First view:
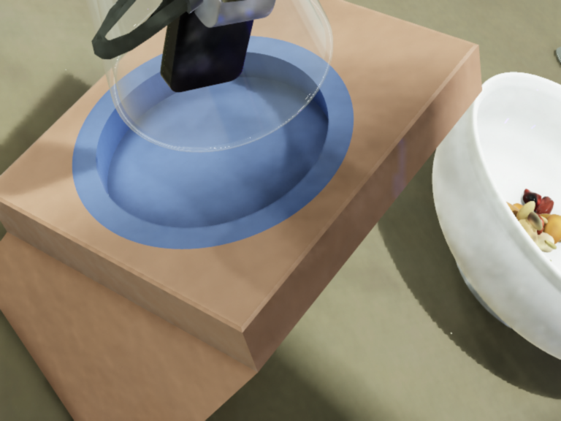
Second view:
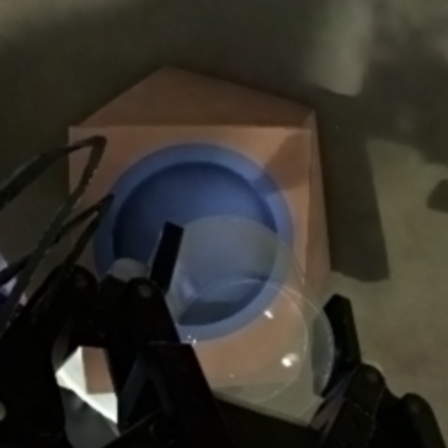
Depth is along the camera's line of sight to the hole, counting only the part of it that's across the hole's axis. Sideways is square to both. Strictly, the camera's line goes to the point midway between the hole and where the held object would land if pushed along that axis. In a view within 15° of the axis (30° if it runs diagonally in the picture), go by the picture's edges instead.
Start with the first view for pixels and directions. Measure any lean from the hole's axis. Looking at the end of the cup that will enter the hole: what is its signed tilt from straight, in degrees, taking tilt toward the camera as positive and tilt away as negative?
-6°

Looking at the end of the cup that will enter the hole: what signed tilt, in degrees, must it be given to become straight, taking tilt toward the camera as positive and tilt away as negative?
6°

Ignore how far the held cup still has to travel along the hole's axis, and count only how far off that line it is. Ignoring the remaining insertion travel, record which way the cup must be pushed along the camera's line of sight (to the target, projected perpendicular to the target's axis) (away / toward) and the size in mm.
Toward, 23.5 mm

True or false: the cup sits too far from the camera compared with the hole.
True

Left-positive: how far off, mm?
-10.6 mm

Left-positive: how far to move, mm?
10.6 mm

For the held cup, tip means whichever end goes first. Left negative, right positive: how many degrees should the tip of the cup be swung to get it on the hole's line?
-3°
